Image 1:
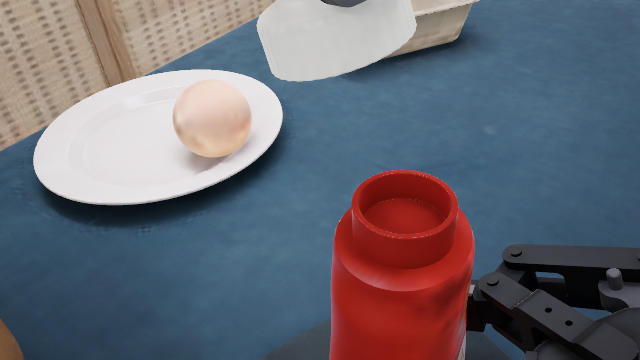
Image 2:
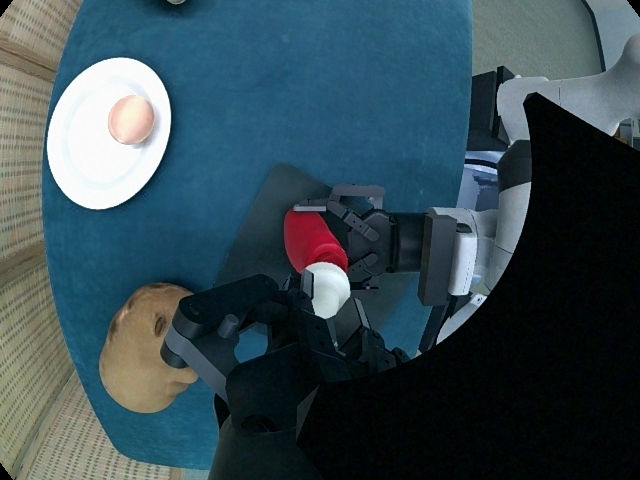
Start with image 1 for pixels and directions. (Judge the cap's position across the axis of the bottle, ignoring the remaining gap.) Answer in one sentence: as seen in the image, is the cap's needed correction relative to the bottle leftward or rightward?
Its needed correction is rightward.

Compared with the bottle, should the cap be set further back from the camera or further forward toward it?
Further forward

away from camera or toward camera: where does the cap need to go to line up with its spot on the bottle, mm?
toward camera, 13 mm

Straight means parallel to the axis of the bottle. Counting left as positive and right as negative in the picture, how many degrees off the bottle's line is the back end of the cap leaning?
14°

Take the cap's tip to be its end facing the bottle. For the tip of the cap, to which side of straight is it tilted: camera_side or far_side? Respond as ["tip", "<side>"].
["tip", "camera_side"]

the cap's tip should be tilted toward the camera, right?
no
